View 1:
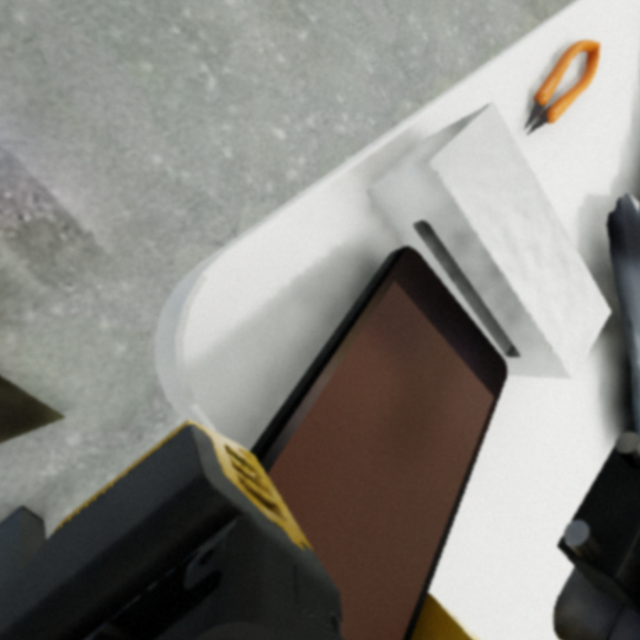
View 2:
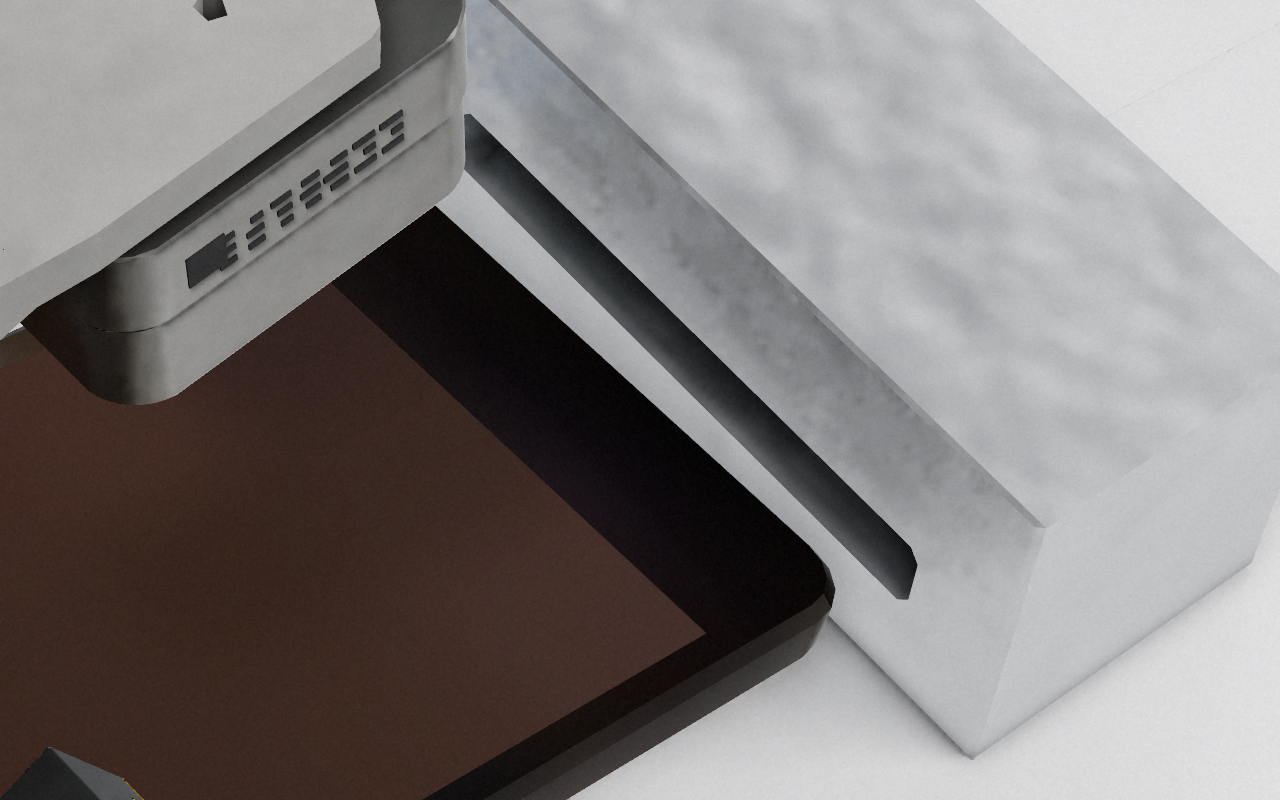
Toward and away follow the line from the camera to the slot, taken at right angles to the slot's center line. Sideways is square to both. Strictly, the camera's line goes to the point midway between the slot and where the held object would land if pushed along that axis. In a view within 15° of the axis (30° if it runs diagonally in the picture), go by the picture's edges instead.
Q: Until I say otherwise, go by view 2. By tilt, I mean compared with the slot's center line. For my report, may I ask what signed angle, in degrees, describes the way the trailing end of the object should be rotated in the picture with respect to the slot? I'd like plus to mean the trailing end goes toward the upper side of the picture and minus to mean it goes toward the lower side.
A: -3°
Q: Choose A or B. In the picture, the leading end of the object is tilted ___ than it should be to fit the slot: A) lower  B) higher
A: A
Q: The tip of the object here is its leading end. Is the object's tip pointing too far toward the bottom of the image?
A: Yes
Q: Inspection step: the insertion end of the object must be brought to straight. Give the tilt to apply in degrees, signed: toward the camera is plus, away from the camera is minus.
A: 13°
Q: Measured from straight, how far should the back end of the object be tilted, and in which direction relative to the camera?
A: 13°, away from the camera
